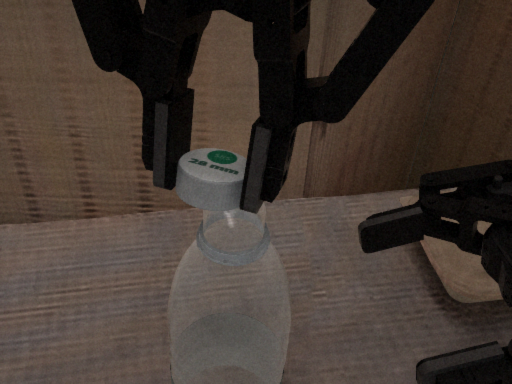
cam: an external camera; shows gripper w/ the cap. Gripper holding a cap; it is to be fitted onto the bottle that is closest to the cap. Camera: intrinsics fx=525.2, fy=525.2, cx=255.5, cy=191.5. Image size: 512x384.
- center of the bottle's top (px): (234, 208)
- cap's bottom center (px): (213, 191)
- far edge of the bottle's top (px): (234, 188)
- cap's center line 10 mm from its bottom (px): (215, 170)
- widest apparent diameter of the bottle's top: 63 px
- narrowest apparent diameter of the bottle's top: 42 px
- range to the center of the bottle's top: 21.8 cm
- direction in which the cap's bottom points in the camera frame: [-0.13, 0.86, 0.49]
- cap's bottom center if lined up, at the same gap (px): (234, 200)
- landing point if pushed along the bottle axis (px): (213, 200)
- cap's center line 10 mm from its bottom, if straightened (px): (212, 172)
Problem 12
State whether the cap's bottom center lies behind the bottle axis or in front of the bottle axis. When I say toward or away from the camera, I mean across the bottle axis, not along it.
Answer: behind
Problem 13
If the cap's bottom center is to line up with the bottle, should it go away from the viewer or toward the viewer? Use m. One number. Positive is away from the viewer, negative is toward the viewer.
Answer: -0.005
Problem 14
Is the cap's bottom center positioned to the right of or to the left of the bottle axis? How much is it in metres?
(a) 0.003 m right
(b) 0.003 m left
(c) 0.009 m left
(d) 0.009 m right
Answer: c
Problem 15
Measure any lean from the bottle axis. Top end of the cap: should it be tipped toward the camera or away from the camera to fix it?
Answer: toward
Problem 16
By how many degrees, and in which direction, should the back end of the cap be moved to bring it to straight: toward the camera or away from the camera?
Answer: 11°, toward the camera
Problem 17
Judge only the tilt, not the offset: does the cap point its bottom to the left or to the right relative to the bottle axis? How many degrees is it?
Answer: 5° left
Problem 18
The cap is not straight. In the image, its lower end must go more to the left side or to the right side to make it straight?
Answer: right
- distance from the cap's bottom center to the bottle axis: 0.010 m
